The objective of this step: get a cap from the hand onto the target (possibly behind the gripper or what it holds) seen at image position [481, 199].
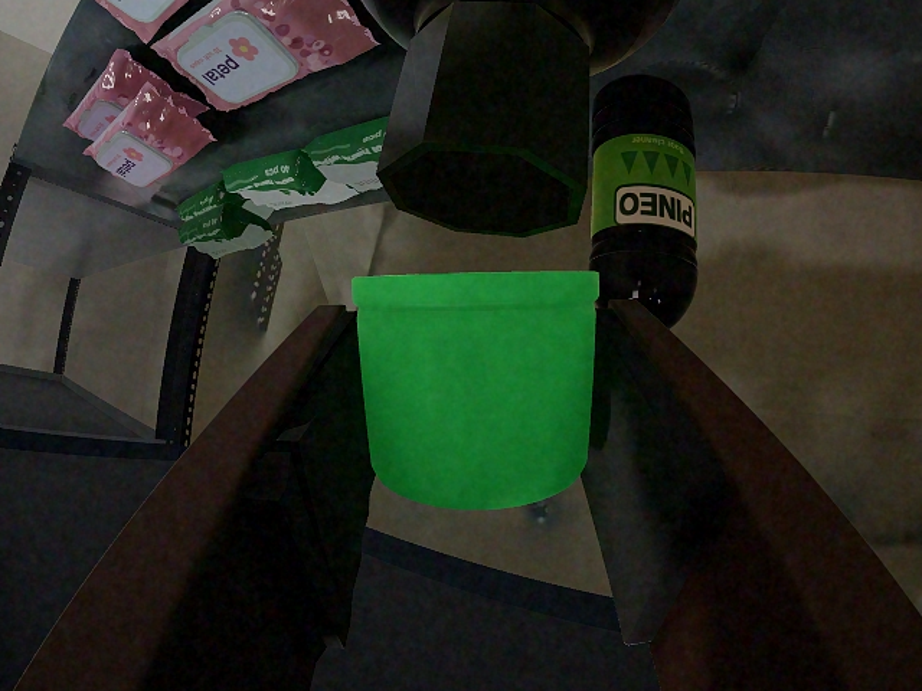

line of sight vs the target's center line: 65°
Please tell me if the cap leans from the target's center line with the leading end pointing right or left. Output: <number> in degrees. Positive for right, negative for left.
-9
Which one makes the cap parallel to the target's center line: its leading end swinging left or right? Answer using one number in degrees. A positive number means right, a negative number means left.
+9
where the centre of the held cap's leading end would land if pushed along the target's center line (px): (482, 218)
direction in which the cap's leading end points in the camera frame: [-0.03, -0.99, -0.16]
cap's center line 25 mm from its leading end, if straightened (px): (448, 476)
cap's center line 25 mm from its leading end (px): (479, 462)
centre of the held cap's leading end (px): (475, 272)
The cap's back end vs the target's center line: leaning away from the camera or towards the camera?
away
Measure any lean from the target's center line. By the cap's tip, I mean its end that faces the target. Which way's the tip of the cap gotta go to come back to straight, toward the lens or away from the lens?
Away
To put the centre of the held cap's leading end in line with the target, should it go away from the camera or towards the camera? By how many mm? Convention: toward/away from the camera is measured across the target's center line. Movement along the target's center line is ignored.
towards, 6 mm
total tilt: 18°
